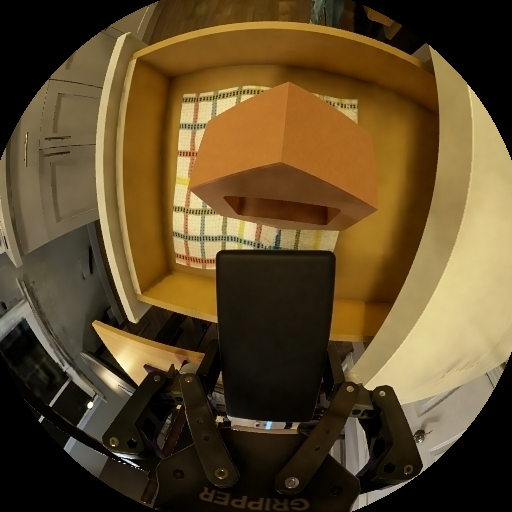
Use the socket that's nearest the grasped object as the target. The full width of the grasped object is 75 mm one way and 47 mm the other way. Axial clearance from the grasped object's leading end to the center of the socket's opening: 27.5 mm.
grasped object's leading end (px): (276, 249)
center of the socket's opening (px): (281, 211)
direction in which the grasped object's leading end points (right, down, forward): [0.00, -1.00, -0.04]
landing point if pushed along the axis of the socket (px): (281, 211)
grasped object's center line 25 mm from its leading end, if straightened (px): (271, 285)
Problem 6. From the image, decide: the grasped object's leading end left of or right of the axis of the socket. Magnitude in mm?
0.3 mm left
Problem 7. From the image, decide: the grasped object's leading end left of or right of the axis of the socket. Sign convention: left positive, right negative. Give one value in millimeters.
0.3
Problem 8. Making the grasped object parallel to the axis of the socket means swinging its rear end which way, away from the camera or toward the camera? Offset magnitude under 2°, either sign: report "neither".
toward
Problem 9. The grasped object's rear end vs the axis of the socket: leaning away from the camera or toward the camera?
away
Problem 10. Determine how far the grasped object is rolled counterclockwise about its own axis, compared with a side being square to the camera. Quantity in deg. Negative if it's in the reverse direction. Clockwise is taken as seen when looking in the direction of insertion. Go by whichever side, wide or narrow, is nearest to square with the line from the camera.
2
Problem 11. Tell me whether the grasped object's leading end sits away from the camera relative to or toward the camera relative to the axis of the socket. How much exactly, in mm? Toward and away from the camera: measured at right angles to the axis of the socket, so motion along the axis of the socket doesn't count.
Hard to tell from this view: somewhere between 5.0 mm toward and 7.0 mm away. I'd look again from closer, or from another side.
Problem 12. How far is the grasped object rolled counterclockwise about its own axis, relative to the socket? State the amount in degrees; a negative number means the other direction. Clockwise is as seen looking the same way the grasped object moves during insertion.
0
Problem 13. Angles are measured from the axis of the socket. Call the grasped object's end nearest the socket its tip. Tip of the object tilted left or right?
Left
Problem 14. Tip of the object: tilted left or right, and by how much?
Left by 7°
